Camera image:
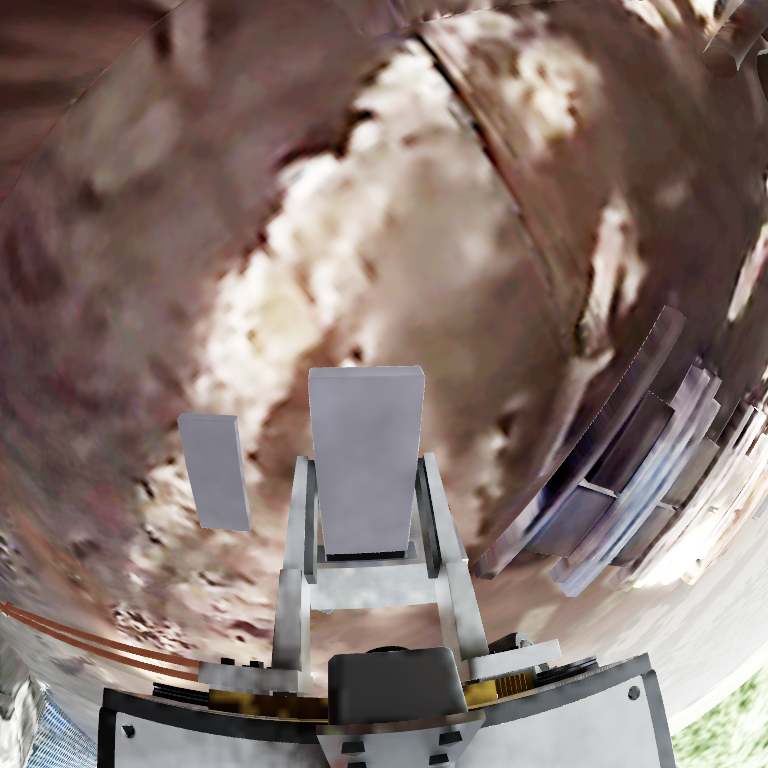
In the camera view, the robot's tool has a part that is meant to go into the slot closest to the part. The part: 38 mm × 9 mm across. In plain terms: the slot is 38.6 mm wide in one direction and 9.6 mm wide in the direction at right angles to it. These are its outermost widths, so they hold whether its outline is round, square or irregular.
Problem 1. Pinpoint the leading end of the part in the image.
(366, 546)
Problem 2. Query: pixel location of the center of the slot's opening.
(366, 552)
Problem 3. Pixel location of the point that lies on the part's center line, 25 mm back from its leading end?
(365, 510)
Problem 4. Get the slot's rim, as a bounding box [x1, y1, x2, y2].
[324, 543, 408, 561]
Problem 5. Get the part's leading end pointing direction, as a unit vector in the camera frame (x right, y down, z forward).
[-0.03, 0.88, 0.47]
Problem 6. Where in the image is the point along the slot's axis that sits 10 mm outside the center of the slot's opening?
(365, 538)
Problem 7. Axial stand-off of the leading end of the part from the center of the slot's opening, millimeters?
3.9 mm
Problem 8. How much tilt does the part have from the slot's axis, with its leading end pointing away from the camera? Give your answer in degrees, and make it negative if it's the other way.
6
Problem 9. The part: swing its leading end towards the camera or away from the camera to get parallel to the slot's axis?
towards
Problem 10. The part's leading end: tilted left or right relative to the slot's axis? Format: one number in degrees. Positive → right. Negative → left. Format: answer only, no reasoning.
0
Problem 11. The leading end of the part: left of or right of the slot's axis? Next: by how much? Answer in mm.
0.1 mm right
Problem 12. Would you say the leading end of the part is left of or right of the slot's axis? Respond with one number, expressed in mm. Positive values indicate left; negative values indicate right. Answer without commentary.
-0.1
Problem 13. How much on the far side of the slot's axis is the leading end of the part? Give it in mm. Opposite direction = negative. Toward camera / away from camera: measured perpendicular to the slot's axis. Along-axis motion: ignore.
0.6
